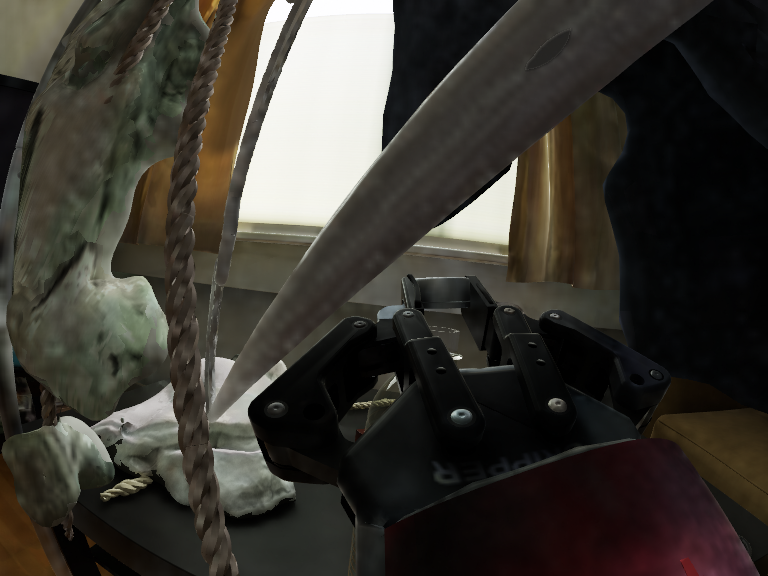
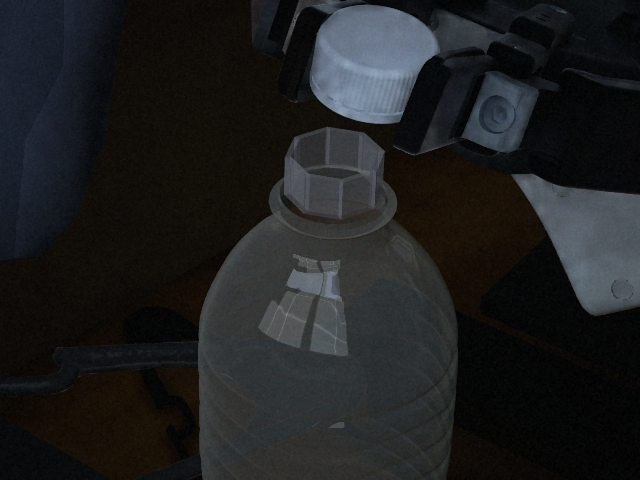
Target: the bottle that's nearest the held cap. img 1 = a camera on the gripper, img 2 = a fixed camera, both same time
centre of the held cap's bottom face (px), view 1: [441, 306]
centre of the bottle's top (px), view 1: [438, 328]
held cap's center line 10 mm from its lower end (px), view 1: [441, 286]
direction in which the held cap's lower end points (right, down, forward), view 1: [0.02, 1.00, 0.00]
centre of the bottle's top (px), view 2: [334, 153]
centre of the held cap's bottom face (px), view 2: [370, 87]
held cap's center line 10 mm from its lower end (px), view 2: [376, 51]
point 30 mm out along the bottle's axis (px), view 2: [339, 41]
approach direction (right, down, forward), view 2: [-0.03, 0.81, 0.59]
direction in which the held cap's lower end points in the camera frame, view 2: [-0.14, 0.76, 0.64]
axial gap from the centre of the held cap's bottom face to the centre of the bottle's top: 0.0123 m
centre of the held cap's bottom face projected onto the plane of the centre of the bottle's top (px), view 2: [367, 131]
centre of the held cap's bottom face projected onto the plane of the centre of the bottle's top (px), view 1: [438, 331]
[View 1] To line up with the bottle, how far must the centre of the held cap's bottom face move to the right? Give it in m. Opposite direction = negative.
-0.0003
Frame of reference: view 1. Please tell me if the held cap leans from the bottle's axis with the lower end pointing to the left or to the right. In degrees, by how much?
right, 8°
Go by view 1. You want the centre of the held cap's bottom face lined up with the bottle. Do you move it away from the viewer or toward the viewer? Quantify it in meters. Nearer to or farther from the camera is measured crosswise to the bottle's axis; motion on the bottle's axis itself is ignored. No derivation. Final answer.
away, 0.0126 m
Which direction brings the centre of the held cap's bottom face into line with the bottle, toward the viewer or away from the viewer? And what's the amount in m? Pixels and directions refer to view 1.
away, 0.0126 m
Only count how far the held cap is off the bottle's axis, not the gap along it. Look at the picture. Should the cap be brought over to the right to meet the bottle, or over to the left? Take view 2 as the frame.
left
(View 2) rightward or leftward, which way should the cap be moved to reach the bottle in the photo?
leftward
